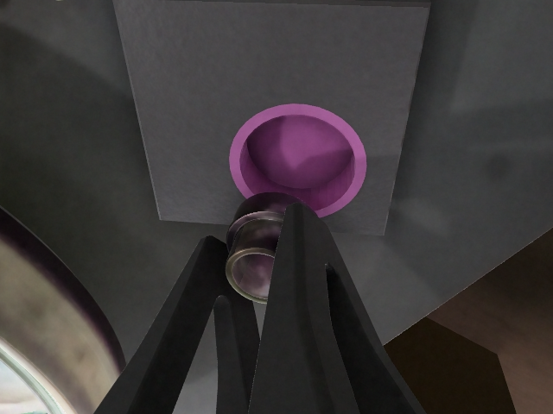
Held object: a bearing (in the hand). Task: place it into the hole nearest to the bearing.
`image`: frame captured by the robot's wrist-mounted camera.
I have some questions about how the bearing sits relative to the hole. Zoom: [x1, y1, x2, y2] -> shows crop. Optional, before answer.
[170, 50, 430, 310]
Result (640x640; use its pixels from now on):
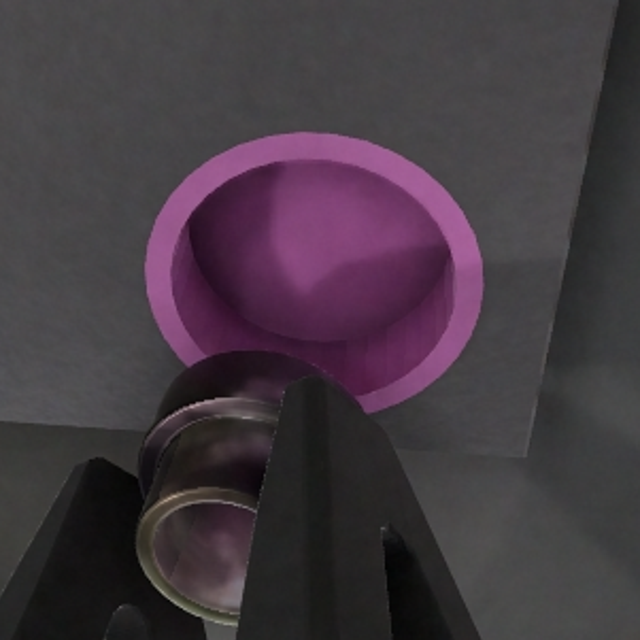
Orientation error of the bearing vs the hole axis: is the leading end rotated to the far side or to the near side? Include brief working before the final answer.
Leading end at (266, 440)
10 mm back along its center line: (246, 499)
If it were straight, that would be at (256, 503)
The difference has a component of 2.5 px to the near side
At about 6.95 px/mm, that's 2.5 / 6.95 = 0.4 mm
Its back end leans asin(0.4 / 10) = 2° that way, so its leading end points to the far side
Final answer: Far side
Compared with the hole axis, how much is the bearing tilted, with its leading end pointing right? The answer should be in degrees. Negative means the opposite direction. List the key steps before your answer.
Leading end at (266, 440)
10 mm back along its center line: (246, 499)
If it were straight, that would be at (256, 503)
The difference has a component of 10.2 px left
At about 9.71 px/mm, that's 10.2 / 9.71 = 1.1 mm
Its back end leans asin(1.1 / 10) = 6° that way, so its leading end points right
Final answer: 6
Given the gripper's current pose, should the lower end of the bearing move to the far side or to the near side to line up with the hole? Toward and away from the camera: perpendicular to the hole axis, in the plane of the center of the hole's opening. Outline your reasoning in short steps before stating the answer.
Leading end at (266, 440), hole at (311, 289)
Gap along the axis ≈ 5.4 mm
Pushed straight in, it lands at (271, 409)
Its miss has a component of 124.1 px to the far side
Scale that way ≈ 7.35 px/mm
Offset = 124.1 / 7.35 = 16.9 mm
Final answer: Near side
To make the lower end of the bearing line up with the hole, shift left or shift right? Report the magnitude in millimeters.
Right, 2.5 mm
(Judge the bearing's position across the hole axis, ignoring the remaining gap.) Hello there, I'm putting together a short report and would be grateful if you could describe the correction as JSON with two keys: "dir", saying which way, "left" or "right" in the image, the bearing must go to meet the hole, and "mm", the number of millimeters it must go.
{"dir": "right", "mm": 2.5}
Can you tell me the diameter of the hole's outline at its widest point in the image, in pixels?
286 px
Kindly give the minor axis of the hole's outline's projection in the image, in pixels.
240 px
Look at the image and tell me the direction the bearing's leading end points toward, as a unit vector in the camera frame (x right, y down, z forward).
[0.21, -0.57, 0.80]
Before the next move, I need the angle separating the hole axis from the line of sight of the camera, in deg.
33°
